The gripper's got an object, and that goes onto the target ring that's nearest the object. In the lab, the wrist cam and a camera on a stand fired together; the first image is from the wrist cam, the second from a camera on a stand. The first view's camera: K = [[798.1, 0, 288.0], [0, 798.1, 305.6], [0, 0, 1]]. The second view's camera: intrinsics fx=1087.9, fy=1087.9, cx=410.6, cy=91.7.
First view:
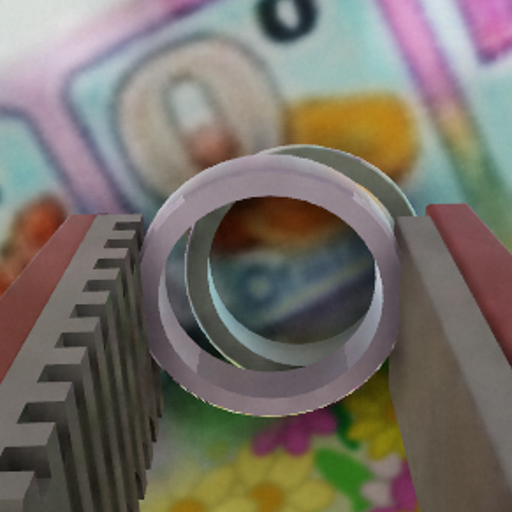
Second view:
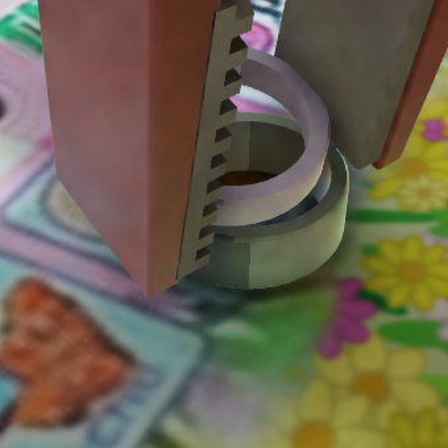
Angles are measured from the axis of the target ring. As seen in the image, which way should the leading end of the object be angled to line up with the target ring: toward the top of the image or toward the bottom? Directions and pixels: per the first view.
bottom
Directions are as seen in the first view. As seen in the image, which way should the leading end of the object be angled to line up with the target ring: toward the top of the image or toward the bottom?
bottom
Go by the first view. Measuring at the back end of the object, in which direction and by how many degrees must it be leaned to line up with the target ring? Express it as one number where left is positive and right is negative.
-3°
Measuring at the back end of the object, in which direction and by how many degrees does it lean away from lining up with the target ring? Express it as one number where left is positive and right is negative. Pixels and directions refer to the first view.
+3°
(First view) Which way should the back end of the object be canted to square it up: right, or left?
It should be canted right.
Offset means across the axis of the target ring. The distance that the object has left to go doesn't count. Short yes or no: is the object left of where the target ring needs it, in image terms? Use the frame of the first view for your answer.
Yes
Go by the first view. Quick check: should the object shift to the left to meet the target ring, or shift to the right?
It should shift to the right.
